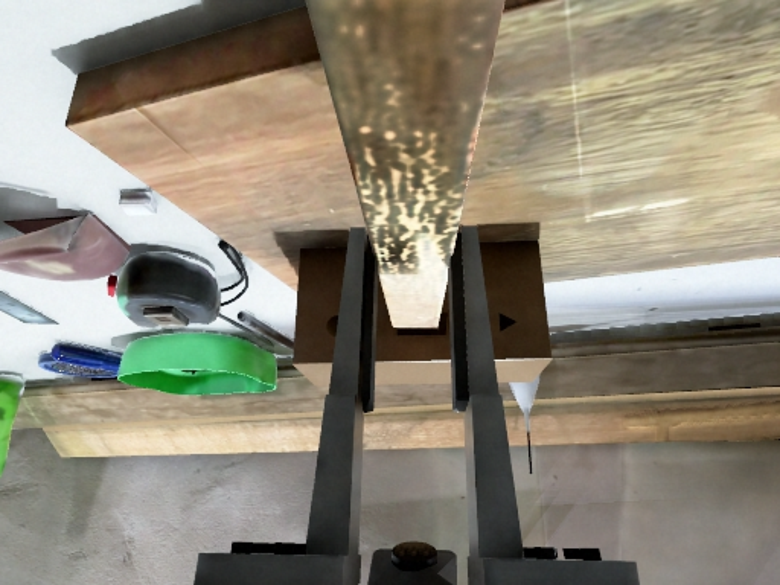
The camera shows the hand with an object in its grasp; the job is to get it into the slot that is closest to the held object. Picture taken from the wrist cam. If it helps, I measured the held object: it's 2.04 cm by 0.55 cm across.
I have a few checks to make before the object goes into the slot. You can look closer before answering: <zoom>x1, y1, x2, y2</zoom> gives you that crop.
<zoom>310, 200, 470, 360</zoom>
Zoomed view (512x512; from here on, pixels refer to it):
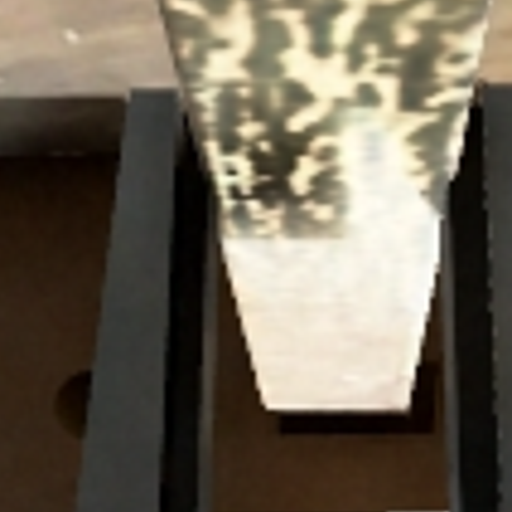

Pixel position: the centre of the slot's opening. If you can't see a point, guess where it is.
(352, 398)

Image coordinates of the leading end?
(335, 390)

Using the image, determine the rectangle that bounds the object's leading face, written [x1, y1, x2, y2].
[264, 371, 408, 410]

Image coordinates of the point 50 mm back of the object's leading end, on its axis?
(333, 308)

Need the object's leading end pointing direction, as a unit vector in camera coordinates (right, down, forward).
[0.05, 0.24, 0.97]

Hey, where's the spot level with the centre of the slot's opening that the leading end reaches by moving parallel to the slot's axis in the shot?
(336, 400)

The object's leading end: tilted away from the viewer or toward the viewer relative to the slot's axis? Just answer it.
away

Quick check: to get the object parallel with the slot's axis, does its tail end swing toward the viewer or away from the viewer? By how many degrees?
away, 7 degrees

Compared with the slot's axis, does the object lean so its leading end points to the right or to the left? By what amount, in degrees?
left, 1 degree

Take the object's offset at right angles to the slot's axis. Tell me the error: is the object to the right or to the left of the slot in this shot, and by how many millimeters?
To the left, 2.3 millimeters

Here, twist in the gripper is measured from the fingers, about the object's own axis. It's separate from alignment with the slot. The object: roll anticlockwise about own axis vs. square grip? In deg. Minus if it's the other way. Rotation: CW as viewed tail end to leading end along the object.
0

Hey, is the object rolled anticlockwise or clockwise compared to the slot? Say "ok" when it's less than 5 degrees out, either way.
ok
